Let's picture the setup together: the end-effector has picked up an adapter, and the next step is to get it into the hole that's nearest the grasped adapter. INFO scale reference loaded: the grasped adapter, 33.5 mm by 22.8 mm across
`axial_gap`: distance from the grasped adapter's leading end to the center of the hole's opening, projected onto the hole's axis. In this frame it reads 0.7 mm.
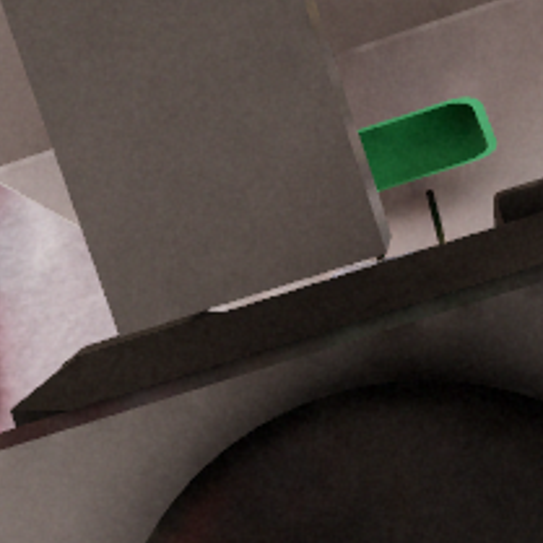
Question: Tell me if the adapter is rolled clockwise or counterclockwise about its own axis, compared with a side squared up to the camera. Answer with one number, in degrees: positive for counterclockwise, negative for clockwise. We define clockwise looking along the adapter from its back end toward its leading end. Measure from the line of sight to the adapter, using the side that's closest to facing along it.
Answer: 1
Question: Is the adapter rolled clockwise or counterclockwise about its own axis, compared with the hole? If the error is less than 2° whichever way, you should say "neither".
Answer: clockwise
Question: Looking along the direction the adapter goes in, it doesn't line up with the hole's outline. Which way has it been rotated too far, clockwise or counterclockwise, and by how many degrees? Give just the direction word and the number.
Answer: clockwise 8
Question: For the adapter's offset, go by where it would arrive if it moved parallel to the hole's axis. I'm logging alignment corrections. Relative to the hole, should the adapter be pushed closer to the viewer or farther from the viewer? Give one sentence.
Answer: It should be pushed closer to the viewer.
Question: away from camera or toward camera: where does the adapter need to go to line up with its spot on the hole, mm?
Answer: toward camera, 21.5 mm
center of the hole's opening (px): (390, 156)
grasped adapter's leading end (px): (400, 202)
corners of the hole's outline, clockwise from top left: (276, 160), (468, 97), (491, 152), (322, 207)
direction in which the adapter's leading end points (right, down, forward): [-0.23, -0.85, 0.47]
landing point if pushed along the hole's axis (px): (399, 199)
